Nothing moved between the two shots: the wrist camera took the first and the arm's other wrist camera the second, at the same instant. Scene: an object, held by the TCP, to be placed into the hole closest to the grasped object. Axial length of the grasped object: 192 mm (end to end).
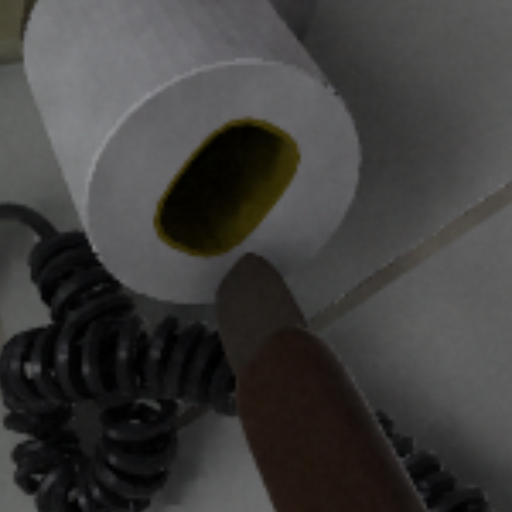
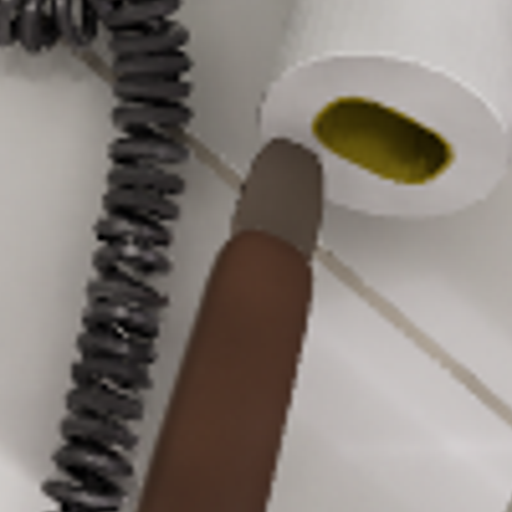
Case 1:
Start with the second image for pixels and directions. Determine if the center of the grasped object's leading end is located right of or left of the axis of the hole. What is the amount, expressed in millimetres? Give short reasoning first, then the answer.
Leading end at (298, 144), hole at (382, 141)
Gap along the axis ≈ 1.1 mm
Pushed straight in, it lands at (299, 140)
Its miss has a component of 81.6 px left
Scale that way ≈ 5.81 px/mm
Offset = 81.6 / 5.81 = 14.0 mm
So: Left, 14.0 mm
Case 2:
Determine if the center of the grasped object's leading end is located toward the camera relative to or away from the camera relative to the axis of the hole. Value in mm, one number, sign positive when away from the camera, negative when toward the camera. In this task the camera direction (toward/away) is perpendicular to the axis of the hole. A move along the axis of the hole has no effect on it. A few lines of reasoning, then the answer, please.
The second image: leading end at (298, 144), hole at (382, 141)
The first image: leading end at (232, 270), hole at (226, 189)
Let g be the gap along the axis, d the offset away from the second image's camera, and s the offset to the right in the second image
s ≈ -14.0 mm
In the second image it looks 3.6 mm out along the axis: 0.78 g + 0.62 d + 0.03 s = 3.6
In the first image it looks -5.4 mm across the axis (right is positive): 0.76 d + 0.66 s = -5.4
Solving: g = 1.1 mm, d = 5.1 mm
So: +5.1
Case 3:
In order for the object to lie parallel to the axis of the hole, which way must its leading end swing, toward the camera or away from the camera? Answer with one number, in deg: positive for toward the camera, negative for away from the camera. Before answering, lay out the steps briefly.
If it were straight, the object would be seen about 53° from end-on
It's seen about 51° from end-on
Its tail end leans 53 - 51 = 2° toward the camera, so its leading end points away from the camera
So: +2
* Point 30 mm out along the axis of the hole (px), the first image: (291, 306)
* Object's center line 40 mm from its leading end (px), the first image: (312, 439)
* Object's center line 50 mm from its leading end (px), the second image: (231, 393)
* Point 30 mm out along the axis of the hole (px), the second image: (351, 287)
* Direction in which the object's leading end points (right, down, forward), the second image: [0.22, -0.82, 0.52]
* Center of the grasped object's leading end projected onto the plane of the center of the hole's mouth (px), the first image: (230, 266)
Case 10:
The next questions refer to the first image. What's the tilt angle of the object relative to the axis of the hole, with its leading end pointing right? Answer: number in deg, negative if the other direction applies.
+1
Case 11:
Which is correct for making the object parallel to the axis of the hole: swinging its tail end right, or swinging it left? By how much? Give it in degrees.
Right, 1°
